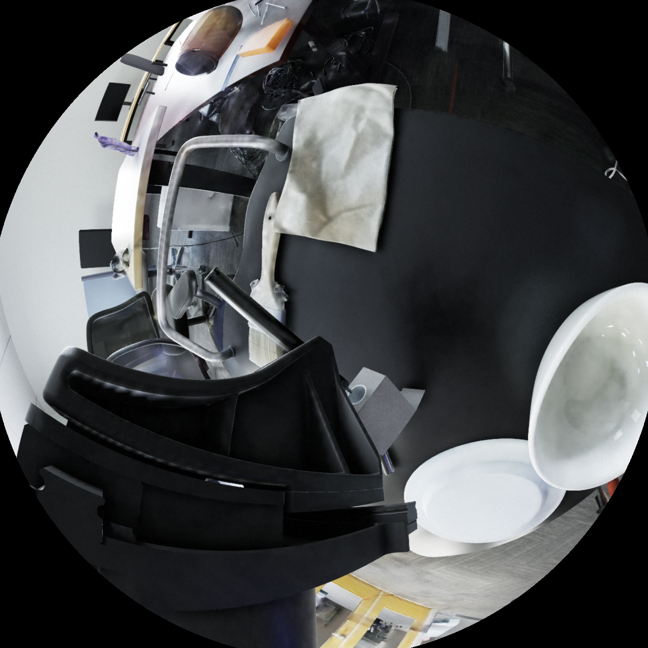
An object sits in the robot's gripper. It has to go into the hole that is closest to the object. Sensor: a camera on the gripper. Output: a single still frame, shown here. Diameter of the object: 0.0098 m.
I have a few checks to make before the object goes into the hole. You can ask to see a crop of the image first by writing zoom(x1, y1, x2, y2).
zoom(310, 350, 410, 450)
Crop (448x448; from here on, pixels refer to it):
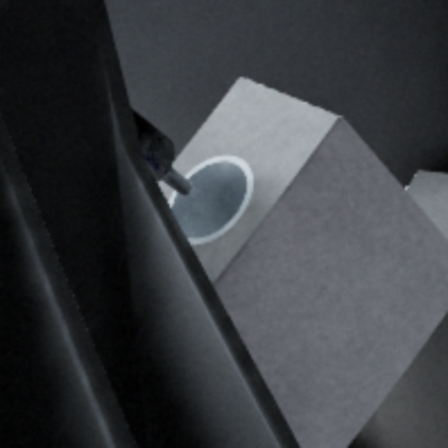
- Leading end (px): (189, 191)
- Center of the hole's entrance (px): (208, 199)
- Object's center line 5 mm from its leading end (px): (169, 175)
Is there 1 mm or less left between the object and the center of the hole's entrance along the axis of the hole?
Yes
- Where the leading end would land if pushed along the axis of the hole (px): (190, 192)
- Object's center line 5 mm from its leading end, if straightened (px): (169, 172)
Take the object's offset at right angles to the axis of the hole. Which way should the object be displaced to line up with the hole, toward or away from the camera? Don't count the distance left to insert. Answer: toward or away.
toward
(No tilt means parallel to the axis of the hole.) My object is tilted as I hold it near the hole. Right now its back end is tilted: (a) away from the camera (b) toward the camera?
b
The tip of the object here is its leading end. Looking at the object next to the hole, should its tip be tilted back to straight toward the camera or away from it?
Its tip should be tilted back toward the camera.
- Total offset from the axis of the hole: 4 mm
